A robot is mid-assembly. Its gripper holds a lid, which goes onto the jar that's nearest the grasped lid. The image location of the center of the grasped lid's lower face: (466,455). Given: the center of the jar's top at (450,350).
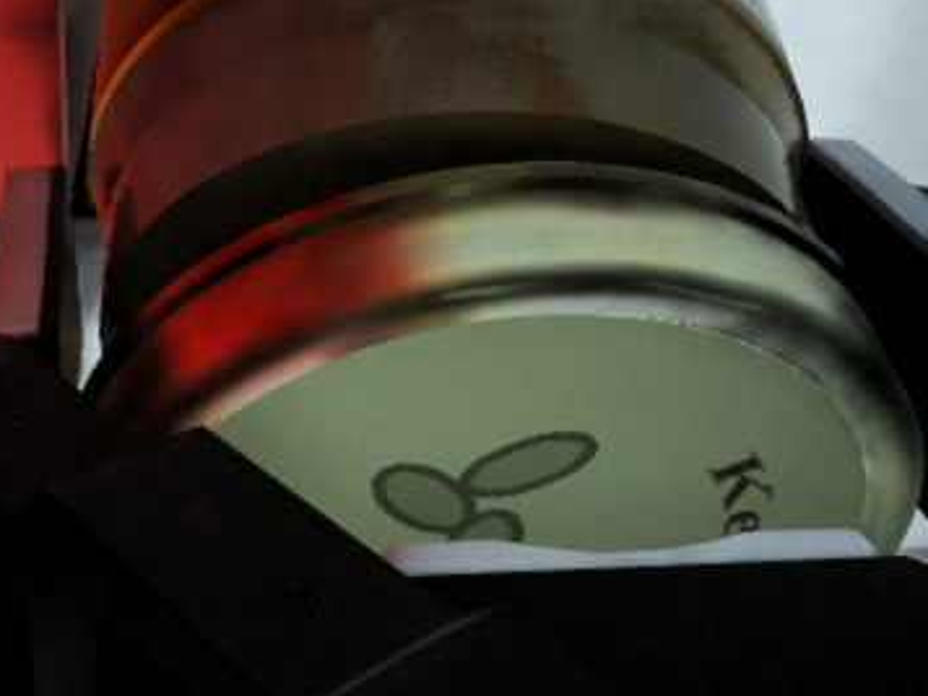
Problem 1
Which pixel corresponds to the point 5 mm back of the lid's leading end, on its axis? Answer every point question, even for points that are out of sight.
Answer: (477,500)
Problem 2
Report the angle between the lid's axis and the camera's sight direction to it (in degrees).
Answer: 55
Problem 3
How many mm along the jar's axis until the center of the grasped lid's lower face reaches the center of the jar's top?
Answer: 8.5 mm
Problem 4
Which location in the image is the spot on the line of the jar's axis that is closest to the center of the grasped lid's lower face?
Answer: (458,428)
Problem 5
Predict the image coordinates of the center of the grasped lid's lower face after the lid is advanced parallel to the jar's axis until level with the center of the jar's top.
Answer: (457,377)
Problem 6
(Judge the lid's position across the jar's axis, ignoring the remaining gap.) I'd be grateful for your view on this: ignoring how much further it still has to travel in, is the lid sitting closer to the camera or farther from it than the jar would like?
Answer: farther
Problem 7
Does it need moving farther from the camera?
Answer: No.
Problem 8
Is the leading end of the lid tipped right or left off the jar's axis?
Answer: left
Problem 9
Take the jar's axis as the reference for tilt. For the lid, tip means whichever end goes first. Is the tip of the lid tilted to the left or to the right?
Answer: The tip is tilted to the left.
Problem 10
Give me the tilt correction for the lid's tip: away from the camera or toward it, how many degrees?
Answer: Toward the camera, 5°
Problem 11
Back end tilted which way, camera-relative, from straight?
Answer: Toward the camera.
